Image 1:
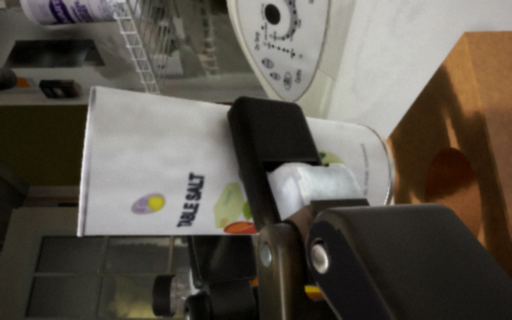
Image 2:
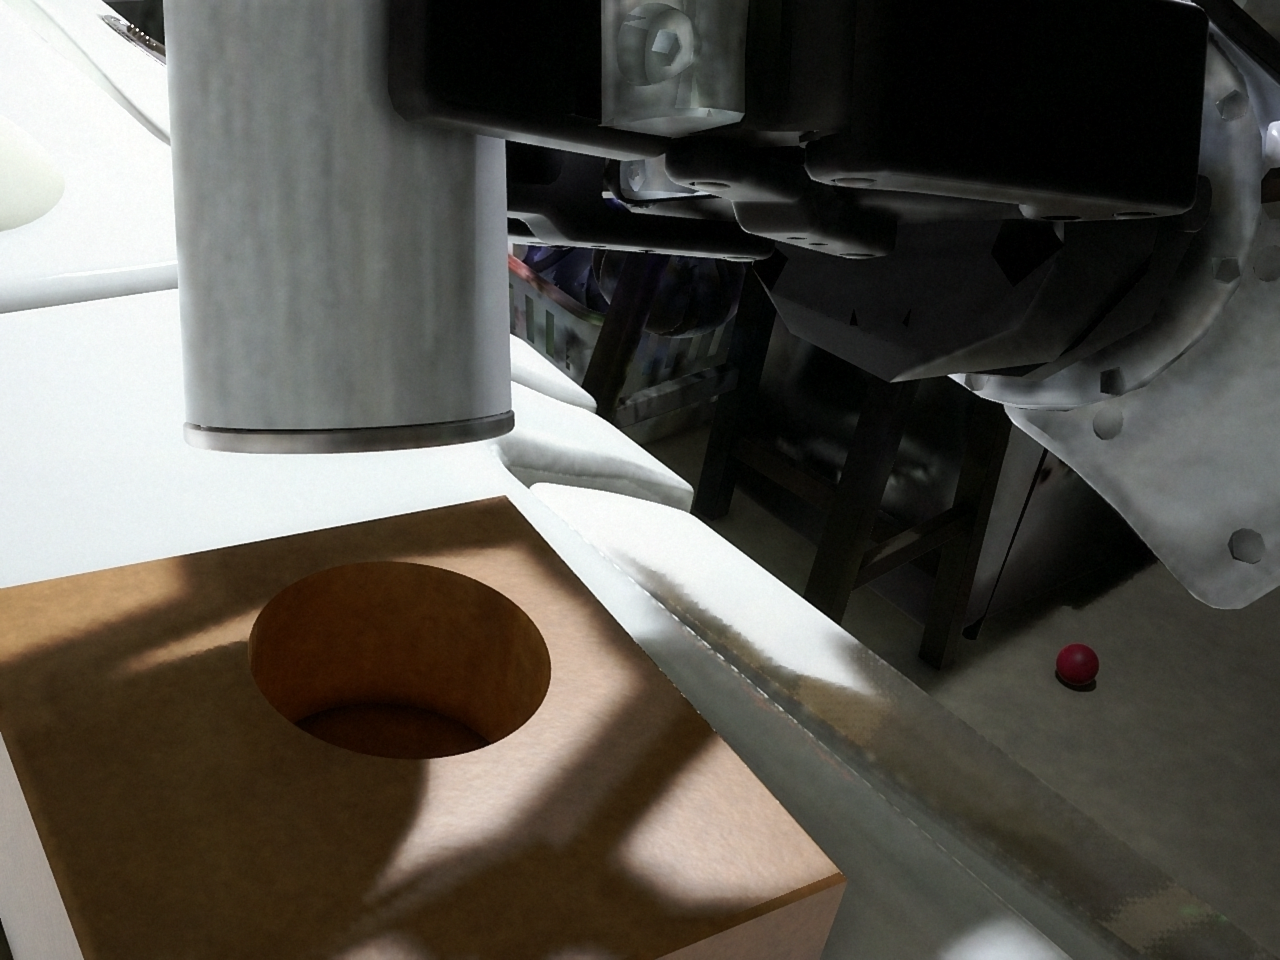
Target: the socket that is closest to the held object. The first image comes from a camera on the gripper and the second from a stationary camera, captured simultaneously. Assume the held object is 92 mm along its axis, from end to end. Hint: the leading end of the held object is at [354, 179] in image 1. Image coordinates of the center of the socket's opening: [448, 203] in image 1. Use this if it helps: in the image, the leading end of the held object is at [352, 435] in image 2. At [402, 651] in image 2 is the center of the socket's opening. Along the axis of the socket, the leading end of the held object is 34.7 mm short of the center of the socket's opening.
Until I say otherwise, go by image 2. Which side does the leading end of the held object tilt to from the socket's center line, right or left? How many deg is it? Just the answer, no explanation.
8 degrees right

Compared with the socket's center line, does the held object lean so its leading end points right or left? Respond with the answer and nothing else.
Right

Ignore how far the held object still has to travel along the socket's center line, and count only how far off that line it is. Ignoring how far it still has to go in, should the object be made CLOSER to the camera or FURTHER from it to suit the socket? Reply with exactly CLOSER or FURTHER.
FURTHER

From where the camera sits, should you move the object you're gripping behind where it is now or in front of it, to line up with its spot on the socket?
Behind

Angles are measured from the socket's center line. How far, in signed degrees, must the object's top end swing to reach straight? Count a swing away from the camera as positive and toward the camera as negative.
-25°

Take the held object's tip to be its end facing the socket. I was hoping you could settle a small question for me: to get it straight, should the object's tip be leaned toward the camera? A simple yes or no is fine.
No
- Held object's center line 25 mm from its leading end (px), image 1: [296, 174]
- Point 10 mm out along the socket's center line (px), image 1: [421, 204]
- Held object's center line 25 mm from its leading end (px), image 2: [342, 233]
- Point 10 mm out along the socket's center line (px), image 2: [409, 594]
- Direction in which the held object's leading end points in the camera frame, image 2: [0.02, 0.99, 0.14]
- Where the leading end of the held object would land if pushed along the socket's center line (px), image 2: [334, 649]
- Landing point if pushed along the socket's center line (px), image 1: [448, 178]
